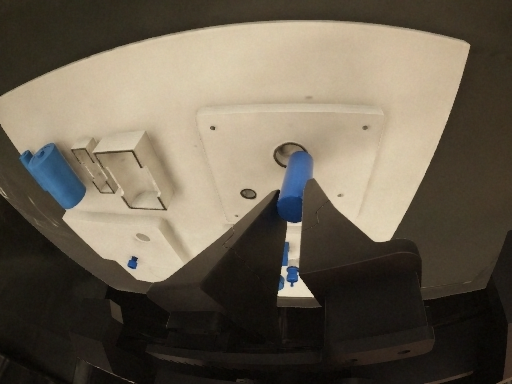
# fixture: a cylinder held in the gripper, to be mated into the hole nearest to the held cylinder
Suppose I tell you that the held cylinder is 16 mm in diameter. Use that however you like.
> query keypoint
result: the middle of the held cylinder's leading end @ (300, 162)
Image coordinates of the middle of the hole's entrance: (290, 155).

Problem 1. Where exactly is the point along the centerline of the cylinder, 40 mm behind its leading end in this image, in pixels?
(295, 198)
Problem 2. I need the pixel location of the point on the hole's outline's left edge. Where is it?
(276, 155)
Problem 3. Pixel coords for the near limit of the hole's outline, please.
(290, 144)
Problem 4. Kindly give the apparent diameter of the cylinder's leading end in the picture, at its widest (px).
26 px
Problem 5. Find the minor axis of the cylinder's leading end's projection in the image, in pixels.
23 px
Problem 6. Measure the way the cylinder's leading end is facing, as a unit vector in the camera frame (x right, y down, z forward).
[0.21, -0.53, 0.82]
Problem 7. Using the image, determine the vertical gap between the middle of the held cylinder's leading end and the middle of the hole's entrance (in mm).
5.6 mm
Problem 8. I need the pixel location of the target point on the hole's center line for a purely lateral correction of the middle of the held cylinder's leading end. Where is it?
(290, 162)
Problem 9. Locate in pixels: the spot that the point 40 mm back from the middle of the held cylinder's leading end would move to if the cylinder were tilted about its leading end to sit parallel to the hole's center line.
(301, 215)
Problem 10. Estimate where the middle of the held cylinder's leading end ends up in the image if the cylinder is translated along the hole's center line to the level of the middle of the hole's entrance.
(300, 156)
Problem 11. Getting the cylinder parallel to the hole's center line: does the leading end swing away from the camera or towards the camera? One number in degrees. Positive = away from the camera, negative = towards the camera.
-17
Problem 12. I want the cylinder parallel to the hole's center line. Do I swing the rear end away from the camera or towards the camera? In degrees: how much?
Away, 17 degrees
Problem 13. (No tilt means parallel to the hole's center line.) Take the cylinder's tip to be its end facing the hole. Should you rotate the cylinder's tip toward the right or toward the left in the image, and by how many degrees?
Toward the left, 5°
